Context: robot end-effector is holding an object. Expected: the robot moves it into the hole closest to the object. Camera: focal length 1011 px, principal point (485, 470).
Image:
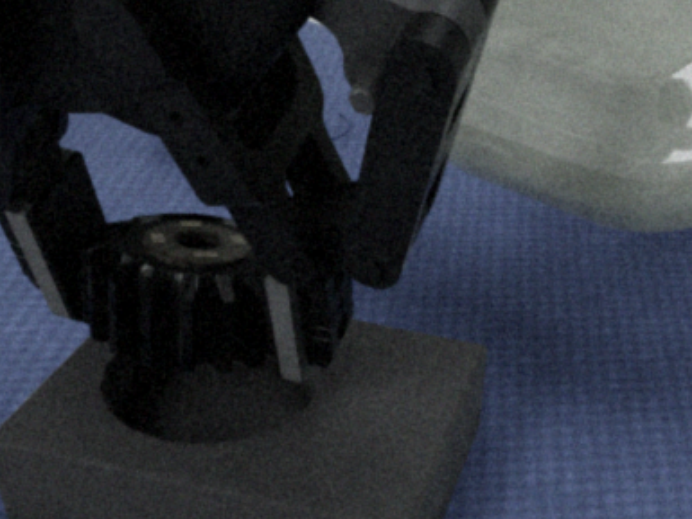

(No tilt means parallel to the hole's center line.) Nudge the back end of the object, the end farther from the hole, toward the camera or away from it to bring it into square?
Toward the camera
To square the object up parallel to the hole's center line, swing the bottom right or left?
Right
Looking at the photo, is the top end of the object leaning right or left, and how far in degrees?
Right, 7.2°
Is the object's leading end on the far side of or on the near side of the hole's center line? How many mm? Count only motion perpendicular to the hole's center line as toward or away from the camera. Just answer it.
Far side, 7.9 mm
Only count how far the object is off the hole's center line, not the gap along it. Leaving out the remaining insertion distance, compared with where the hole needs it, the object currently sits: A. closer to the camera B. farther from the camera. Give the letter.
B
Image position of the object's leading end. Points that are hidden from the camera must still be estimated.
(196, 325)
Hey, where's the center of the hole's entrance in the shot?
(212, 376)
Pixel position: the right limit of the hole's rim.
(319, 367)
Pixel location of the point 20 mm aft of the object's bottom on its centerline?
(198, 249)
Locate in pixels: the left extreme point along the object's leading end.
(83, 321)
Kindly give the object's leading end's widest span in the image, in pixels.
218 px
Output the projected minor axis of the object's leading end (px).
93 px
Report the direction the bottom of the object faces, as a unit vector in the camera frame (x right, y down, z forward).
[-0.18, 0.83, 0.54]
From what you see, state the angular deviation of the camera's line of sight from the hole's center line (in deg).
54.8°
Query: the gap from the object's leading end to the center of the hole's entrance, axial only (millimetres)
10.4 mm
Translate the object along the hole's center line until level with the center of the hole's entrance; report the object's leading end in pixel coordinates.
(200, 359)
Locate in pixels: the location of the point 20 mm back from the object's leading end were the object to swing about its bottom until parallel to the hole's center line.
(187, 253)
